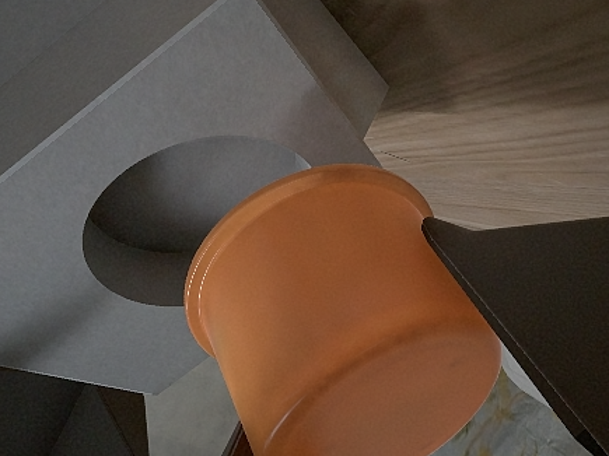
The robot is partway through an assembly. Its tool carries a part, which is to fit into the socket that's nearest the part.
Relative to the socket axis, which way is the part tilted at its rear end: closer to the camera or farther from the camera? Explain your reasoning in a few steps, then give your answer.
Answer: If it were straight, the part would be seen about 57° from end-on
It's seen about 48° from end-on
Its rear end leans 57 - 48 = 9° closer to the camera, so its leading end points farther from the camera
So: Closer
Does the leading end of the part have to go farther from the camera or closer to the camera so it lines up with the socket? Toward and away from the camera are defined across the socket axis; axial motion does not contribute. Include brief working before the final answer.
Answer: Leading end at [320, 276], socket at [215, 231]
Gap along the axis ≈ 31.4 mm
Pushed straight in, it lands at [277, 192]
Its miss has a component of 12.4 px closer to the camera
Scale that way ≈ 2.44 px/mm
Offset = 12.4 / 2.44 = 5.1 mm
So: Farther
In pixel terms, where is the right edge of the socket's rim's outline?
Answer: [320, 188]
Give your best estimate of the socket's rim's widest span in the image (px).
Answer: 246
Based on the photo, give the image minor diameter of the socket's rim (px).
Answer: 161
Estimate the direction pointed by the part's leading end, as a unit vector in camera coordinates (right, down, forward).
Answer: [-0.39, -0.53, 0.75]
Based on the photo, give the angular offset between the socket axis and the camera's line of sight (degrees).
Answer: 47
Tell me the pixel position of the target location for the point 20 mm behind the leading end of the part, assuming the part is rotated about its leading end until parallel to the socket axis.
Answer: [356, 347]
